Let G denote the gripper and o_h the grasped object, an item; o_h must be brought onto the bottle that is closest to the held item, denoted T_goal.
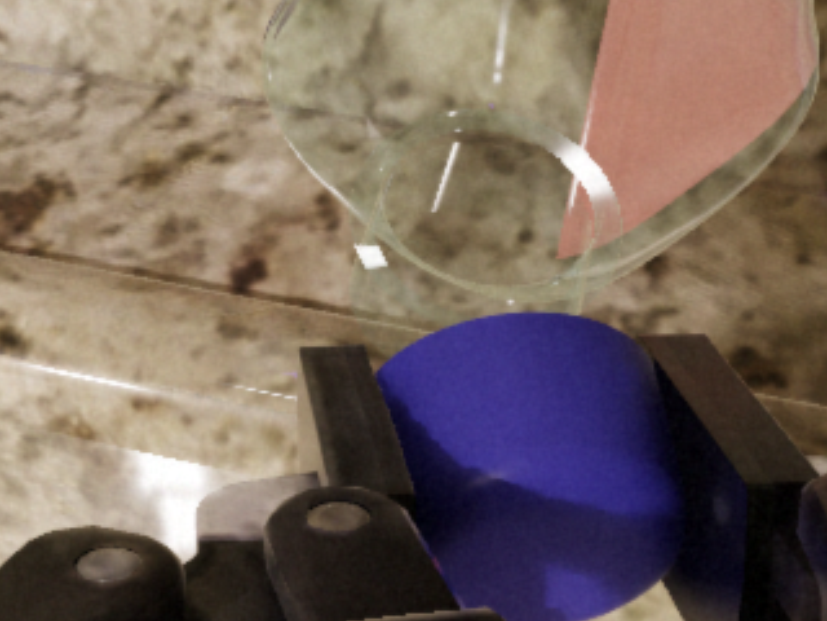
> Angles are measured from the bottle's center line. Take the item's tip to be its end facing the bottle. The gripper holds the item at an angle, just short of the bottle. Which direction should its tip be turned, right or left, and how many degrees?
Right, 19 degrees
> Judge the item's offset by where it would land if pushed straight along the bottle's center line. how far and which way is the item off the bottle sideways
7 mm right
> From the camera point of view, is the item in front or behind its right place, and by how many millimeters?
Behind, 2 mm
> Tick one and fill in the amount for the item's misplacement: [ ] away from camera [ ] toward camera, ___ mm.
Away from camera, 2 mm
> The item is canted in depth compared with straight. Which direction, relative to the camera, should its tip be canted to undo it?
Away from the camera
